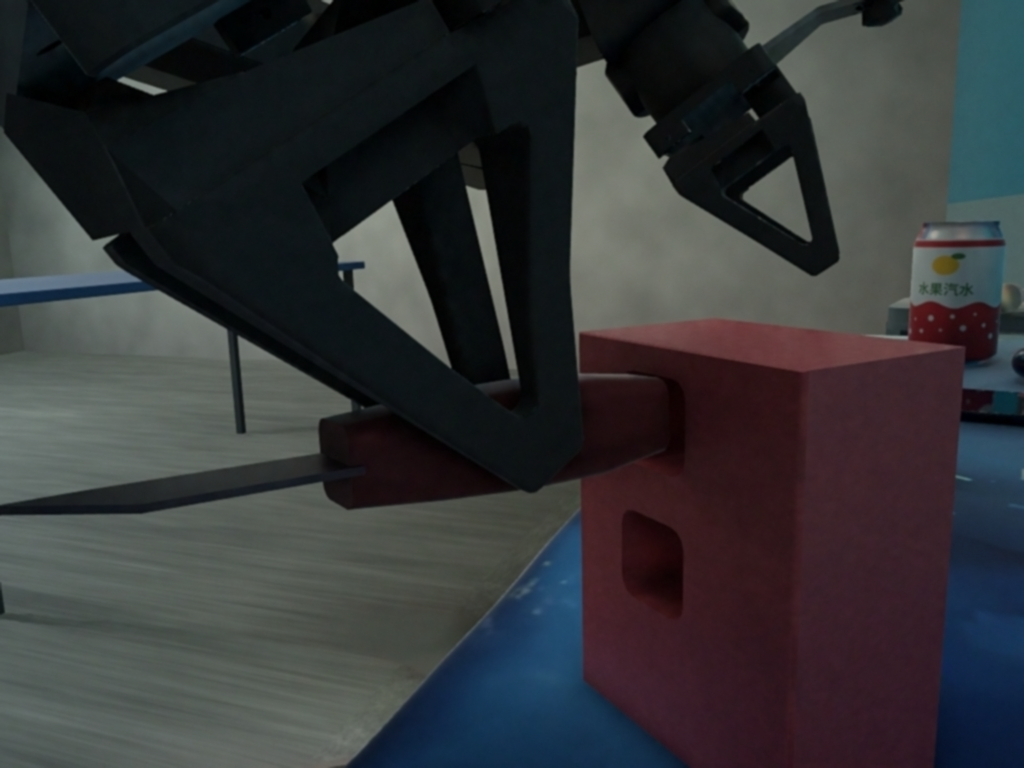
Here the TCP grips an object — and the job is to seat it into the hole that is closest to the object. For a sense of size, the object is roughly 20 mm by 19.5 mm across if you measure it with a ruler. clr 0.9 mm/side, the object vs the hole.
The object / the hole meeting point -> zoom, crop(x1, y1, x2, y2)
crop(340, 170, 790, 620)
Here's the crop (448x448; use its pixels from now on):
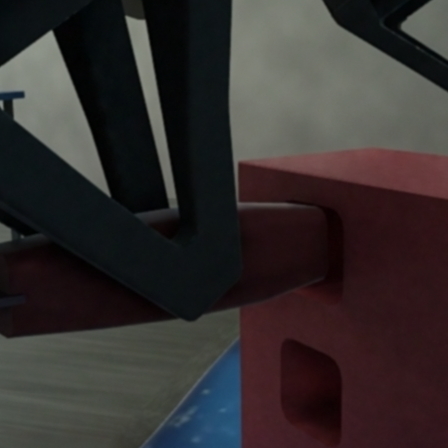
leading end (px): (302,240)
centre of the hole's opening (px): (310,251)
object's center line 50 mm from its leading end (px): (93,275)
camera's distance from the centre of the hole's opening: 18.2 cm
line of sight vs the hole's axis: 53°
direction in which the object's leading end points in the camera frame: [0.85, -0.11, 0.52]
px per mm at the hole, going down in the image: 4.6
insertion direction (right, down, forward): [0.87, -0.11, 0.47]
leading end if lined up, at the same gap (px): (299,253)
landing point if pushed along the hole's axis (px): (313,239)
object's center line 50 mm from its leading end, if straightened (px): (88,275)
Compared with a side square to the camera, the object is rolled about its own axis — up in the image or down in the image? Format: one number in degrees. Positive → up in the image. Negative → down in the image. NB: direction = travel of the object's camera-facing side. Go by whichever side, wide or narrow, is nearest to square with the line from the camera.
-12
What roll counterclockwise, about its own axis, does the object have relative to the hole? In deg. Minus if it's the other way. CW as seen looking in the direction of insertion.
4
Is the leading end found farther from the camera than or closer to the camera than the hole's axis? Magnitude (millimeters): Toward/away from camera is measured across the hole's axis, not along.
closer, 2 mm
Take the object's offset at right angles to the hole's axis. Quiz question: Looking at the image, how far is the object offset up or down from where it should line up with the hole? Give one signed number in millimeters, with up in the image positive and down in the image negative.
+3 mm
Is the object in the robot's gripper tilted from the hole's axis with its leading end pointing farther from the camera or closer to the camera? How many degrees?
farther, 3°
